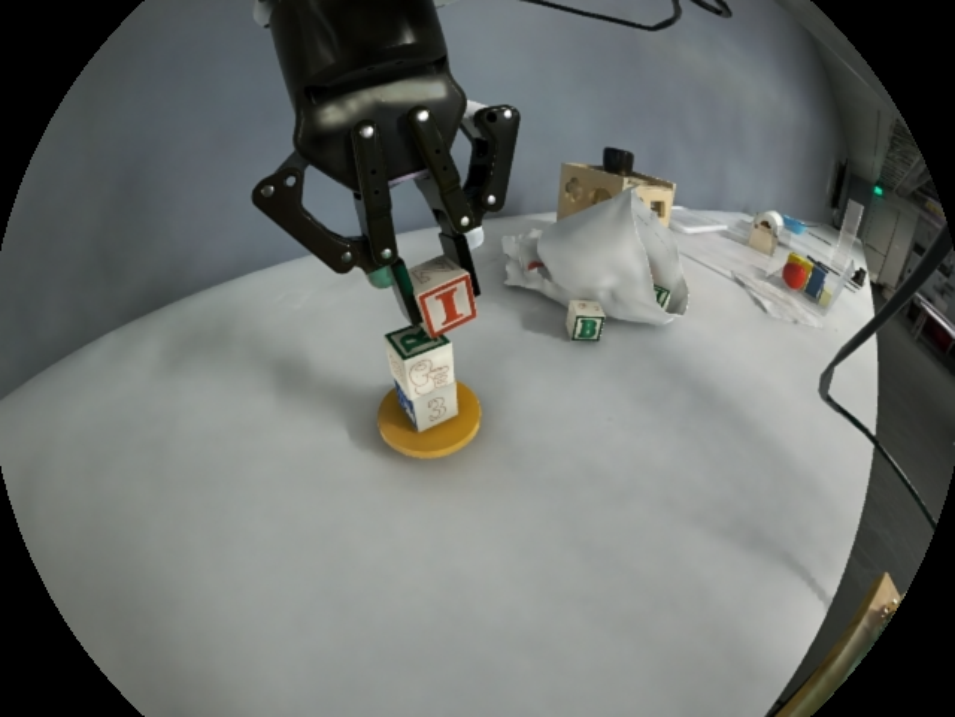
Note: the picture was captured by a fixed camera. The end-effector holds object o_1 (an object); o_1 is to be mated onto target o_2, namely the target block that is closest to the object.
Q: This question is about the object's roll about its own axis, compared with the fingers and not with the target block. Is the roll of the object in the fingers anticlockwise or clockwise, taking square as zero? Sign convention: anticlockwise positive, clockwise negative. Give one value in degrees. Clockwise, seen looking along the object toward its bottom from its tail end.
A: 0
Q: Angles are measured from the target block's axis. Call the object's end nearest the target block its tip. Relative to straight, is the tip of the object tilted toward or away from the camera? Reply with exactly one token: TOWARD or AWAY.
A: AWAY
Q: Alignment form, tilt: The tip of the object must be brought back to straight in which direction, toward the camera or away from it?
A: The tip must be brought back 6° toward the camera.
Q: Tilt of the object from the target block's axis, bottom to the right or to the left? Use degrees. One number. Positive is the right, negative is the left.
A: 10
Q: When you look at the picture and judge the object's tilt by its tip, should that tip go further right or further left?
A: The tip should go further left.
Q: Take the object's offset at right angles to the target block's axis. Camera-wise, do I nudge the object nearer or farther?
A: nearer
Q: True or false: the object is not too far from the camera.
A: False
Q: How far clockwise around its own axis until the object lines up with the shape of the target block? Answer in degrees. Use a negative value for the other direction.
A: -4
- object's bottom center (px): (443,315)
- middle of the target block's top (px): (416,338)
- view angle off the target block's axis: 55 deg
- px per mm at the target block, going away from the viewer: 1.0
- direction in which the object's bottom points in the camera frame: [0.15, 0.69, 0.71]
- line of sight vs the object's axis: 53 deg
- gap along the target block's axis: 5 mm
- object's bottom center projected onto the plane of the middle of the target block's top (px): (444,323)
